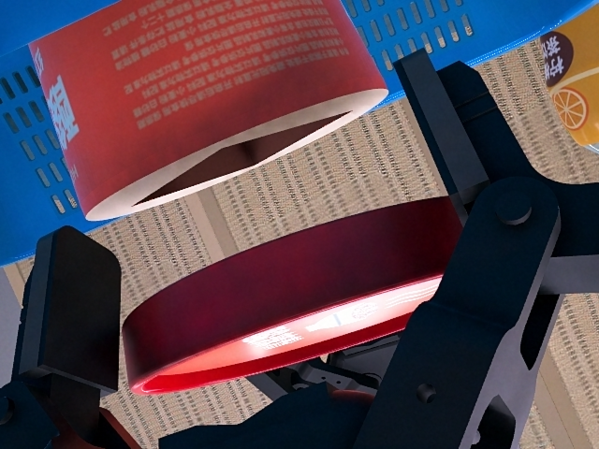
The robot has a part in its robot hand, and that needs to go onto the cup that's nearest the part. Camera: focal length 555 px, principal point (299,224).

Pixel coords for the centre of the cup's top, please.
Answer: (241,158)

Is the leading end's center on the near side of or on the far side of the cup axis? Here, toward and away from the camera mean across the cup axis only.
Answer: near side

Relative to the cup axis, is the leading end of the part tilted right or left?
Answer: right

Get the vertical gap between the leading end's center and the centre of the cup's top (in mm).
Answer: 46.1 mm

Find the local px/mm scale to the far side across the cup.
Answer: 0.3

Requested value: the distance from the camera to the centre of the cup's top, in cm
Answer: 19.5 cm

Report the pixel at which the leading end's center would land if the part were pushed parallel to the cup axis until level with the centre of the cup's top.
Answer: (263,136)

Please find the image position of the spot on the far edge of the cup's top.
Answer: (249,170)

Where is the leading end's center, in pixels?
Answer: (325,280)

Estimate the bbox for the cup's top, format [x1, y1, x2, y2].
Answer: [85, 88, 388, 220]

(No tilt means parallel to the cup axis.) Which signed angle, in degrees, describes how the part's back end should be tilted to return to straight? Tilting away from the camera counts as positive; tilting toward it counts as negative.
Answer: +19°

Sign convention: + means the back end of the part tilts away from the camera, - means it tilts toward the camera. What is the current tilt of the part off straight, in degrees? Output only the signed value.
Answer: -19

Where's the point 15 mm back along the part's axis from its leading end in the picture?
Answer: (341,329)

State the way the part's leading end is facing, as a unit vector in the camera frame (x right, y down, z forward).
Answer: [-0.28, -0.91, 0.30]

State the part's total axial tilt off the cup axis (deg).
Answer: 20 degrees
